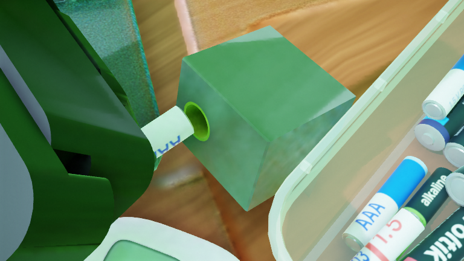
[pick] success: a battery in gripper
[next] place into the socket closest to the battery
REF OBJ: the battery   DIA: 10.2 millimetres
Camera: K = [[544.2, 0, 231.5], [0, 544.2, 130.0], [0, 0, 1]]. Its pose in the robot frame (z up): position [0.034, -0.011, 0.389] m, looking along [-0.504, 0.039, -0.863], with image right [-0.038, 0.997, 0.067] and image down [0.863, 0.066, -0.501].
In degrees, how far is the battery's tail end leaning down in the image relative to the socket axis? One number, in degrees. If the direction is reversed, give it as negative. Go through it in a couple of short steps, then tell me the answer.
Leading end at x=185, y=118
10 mm back along its center line: x=159, y=136
If it were straight, that would be at x=159, y=130
The difference has a component of 5.3 px down in the image
At about 3.28 px/mm, that's 5.3 / 3.28 = 1.6 mm
Its tail end leans asin(1.6 / 10) = 9° that way, so its leading end points up in the image
Final answer: +9
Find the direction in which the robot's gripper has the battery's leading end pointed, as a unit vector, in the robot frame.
[-0.62, 0.77, 0.14]
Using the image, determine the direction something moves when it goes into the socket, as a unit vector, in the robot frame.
[-0.62, 0.75, -0.23]
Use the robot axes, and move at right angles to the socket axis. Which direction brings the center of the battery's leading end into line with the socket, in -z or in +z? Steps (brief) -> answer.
Move down in the image ≈ 2.2 mm, along [0.75, 0.47, -0.47]
Move away from the camera ≈ 0.9 mm, along [-0.25, -0.46, -0.85]
z: 2.2 × -0.47 + 0.9 × -0.85 = -1.8 mm
Final answer: -z
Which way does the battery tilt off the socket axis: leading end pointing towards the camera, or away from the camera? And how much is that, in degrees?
Towards, 19°
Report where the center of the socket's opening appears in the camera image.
x=196, y=121
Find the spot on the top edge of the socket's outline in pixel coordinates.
x=188, y=104
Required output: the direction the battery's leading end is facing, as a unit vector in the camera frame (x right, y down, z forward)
[0.80, -0.55, 0.22]
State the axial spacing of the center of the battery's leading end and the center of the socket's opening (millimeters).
3.6 mm
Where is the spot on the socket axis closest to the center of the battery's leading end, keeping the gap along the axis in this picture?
x=187, y=125
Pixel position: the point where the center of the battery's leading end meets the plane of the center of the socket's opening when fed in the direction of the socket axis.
x=195, y=114
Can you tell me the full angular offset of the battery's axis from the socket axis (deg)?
21°
